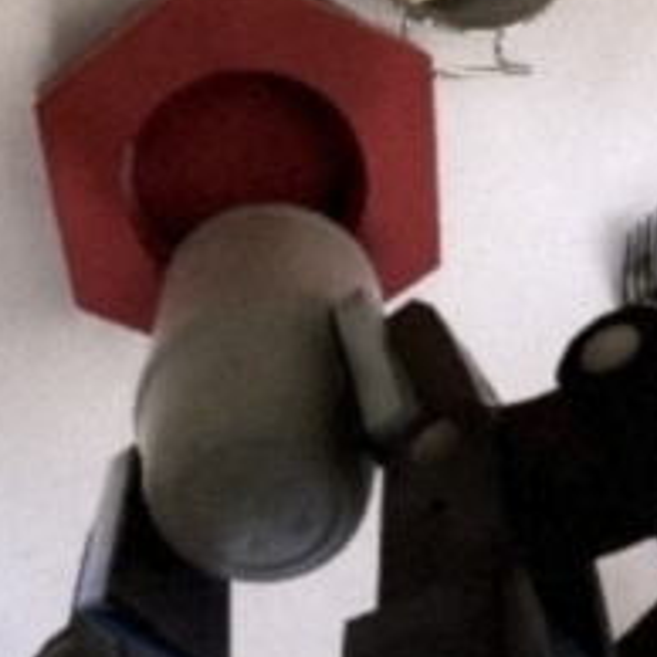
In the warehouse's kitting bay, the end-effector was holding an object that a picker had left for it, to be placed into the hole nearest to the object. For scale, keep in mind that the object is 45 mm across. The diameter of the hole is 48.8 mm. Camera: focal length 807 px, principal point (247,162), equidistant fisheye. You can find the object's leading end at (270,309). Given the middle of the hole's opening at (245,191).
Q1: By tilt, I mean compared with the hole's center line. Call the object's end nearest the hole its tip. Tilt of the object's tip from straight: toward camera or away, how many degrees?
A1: Away, 9°

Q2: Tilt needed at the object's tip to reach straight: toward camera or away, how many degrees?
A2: Toward, 9°

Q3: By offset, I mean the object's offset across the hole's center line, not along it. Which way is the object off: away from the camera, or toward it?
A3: away

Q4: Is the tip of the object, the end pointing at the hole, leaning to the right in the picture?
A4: Yes

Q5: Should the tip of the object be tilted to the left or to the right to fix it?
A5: The tip should be tilted to the left.

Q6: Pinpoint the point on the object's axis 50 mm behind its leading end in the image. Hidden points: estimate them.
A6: (262,426)

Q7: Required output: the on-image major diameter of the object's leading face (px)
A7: 220 px

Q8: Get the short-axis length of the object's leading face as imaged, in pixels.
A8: 205 px

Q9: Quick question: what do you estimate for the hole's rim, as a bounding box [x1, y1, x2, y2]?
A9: [122, 70, 367, 299]

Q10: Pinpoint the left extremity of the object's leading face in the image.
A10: (160,316)

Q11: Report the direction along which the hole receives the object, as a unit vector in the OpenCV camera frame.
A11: [-0.02, -0.32, 0.95]

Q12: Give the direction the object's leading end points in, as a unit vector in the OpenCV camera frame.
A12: [0.05, -0.16, 0.99]

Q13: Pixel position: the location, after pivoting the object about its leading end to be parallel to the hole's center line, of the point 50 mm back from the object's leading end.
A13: (286,469)

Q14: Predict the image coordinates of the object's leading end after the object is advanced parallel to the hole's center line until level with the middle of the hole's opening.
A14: (268,297)

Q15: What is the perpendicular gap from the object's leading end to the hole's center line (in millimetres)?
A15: 24 mm
